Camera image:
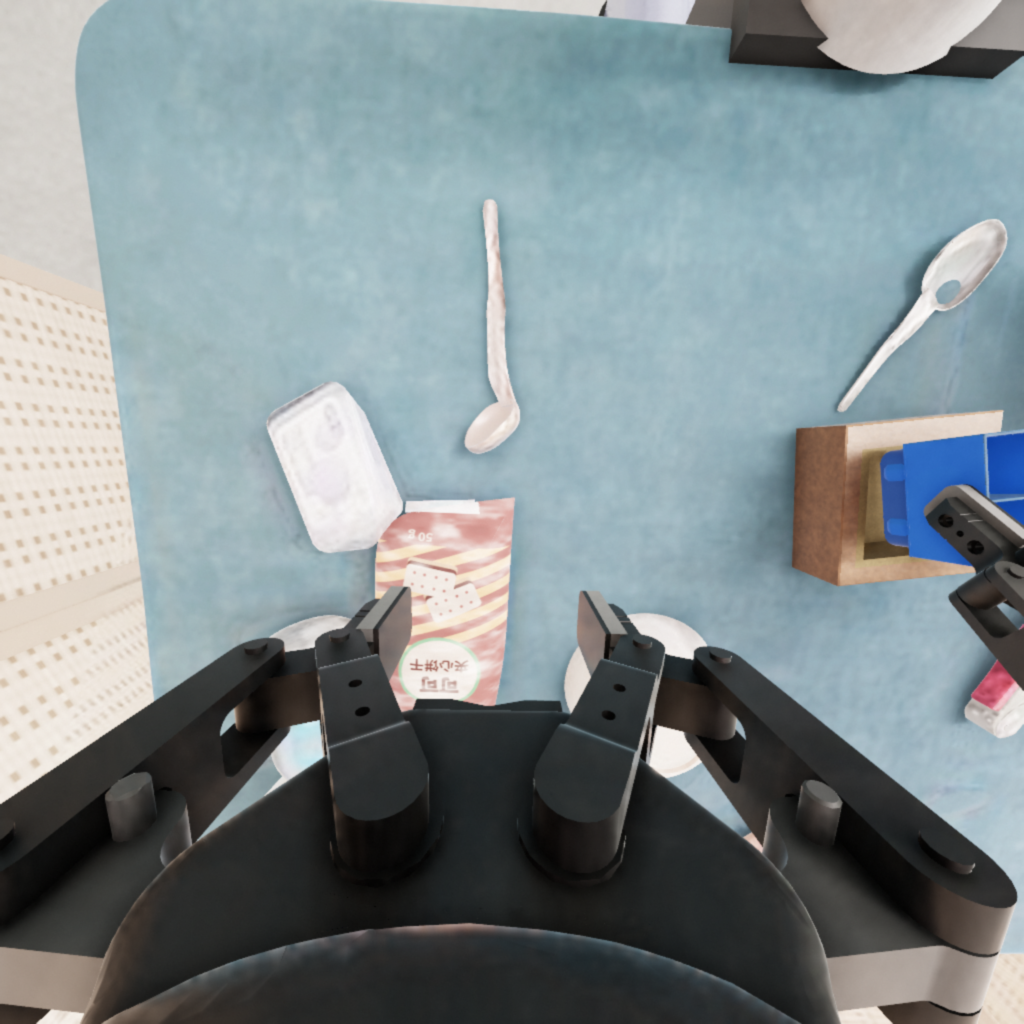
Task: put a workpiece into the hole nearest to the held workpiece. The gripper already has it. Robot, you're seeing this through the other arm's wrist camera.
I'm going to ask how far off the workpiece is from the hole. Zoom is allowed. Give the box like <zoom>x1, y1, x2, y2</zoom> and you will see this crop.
<zoom>764, 340, 1024, 600</zoom>
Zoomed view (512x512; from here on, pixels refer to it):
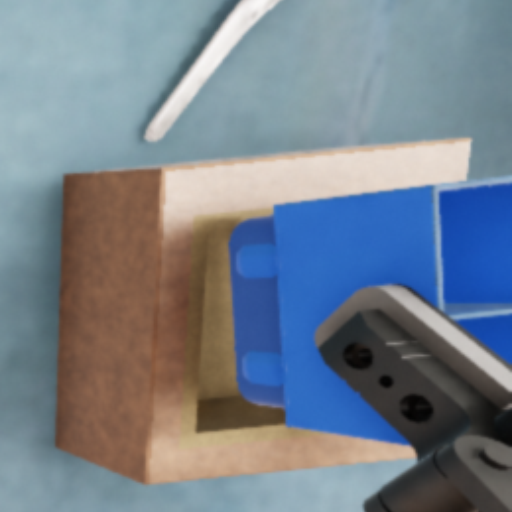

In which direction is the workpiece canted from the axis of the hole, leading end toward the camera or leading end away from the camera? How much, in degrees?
Away, 3°

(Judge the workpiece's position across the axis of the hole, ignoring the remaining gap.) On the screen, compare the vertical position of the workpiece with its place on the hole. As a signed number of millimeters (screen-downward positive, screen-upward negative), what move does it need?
+6.9 mm

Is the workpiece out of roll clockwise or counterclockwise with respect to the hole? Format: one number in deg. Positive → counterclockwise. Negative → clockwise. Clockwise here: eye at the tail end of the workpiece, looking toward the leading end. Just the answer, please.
1

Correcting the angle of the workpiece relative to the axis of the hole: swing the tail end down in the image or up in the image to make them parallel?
Down

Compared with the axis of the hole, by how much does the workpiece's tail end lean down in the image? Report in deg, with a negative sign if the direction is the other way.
-7

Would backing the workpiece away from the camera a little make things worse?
No

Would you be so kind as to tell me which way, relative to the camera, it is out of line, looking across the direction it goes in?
Toward the camera

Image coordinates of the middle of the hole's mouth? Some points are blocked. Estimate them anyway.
[304, 324]

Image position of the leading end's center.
[326, 304]

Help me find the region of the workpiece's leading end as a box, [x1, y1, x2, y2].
[226, 200, 426, 407]

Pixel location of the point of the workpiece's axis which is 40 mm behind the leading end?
[497, 305]

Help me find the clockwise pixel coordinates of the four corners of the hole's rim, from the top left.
[208, 230], [418, 209], [395, 413], [195, 433]

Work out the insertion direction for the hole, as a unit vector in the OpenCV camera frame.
[-0.02, -0.17, 0.99]

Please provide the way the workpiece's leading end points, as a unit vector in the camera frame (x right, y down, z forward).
[0.01, -0.05, 1.00]

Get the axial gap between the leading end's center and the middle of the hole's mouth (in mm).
13.0 mm

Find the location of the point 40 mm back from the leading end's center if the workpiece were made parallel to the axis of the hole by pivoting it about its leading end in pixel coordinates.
[499, 324]

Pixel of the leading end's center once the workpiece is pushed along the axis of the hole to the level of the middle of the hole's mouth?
[282, 299]

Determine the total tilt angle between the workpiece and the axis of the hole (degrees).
7°
